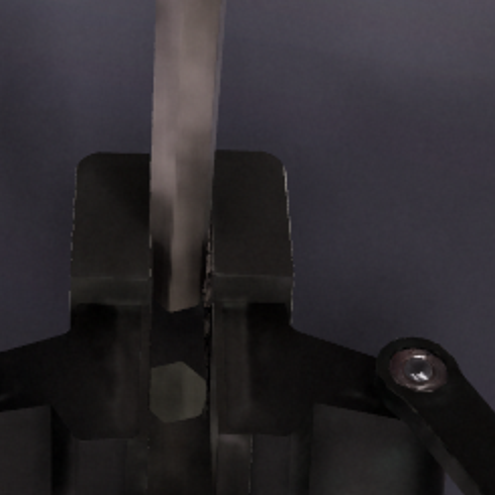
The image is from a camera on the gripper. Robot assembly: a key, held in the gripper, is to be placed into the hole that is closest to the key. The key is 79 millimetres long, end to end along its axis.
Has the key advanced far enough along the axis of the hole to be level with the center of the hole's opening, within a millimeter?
no
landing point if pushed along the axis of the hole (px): x=174, y=346
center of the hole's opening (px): x=173, y=391
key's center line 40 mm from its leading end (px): x=188, y=63
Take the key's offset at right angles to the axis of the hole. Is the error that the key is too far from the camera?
Yes
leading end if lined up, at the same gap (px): x=175, y=329
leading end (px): x=176, y=285
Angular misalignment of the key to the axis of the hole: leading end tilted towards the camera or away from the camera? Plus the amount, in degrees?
away, 14 degrees
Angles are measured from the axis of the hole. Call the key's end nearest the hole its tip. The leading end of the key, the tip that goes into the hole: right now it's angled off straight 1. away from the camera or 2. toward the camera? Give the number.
1
